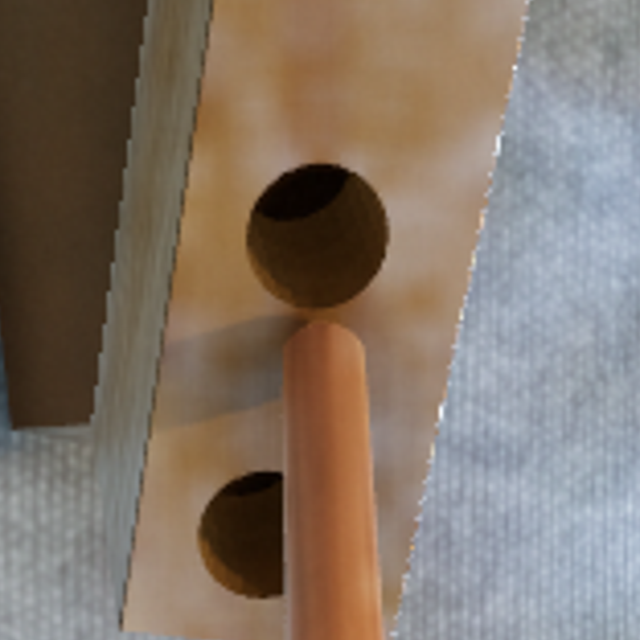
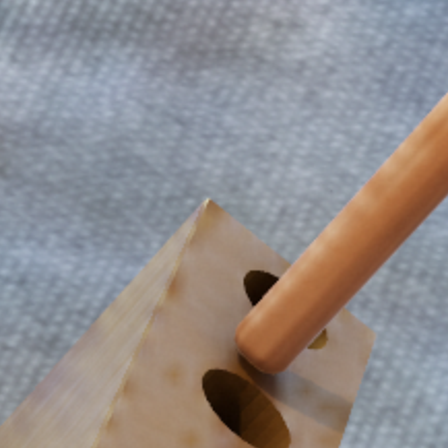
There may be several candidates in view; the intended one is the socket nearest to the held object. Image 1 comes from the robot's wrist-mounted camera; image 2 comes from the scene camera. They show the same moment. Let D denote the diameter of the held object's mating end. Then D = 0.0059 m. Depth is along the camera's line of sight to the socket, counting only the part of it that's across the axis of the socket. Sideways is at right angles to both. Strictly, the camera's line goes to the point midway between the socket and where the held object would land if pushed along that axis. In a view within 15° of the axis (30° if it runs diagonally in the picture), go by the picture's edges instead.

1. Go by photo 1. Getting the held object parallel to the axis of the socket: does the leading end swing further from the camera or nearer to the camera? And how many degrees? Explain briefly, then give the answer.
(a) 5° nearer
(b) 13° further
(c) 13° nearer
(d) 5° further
Leading end at (322, 347)
20 mm back along its center line: (330, 538)
If it were straight, that would be at (359, 463)
The difference has a component of 65.4 px further from the camera
At about 14.79 px/mm, that's 65.4 / 14.79 = 4.4 mm
Its tail end leans asin(4.4 / 20) = 13° that way, so its leading end points nearer to the camera
Answer: b
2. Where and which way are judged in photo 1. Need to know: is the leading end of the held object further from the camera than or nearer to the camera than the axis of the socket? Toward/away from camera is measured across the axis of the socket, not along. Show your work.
Photo 1: leading end at (322, 347), socket at (317, 237)
Photo 2: leading end at (250, 359), socket at (246, 410)
Let g be the gap along the axis, d the offset away from photo 1's camera, and s the offset to the right in photo 1
s ≈ -2.0 mm
In photo 1 it looks 6.7 mm out along the axis: 0.33 g + 0.94 d + 0.01 s = 6.7
In photo 2 it looks 3.5 mm out along the axis: 0.9 g + 0.34 d - 0.27 s = 3.5
Solving: g = 0.7 mm, d = 6.9 mm
Answer: further
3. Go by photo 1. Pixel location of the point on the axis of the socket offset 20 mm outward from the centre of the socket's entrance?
(354, 346)
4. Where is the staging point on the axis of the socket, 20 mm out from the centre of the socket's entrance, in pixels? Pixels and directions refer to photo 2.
(393, 253)
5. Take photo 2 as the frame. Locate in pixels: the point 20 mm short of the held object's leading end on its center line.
(405, 191)
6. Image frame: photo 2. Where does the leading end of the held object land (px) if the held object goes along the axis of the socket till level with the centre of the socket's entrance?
(245, 365)
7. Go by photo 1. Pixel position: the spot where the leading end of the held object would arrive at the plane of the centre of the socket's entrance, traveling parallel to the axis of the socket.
(321, 344)
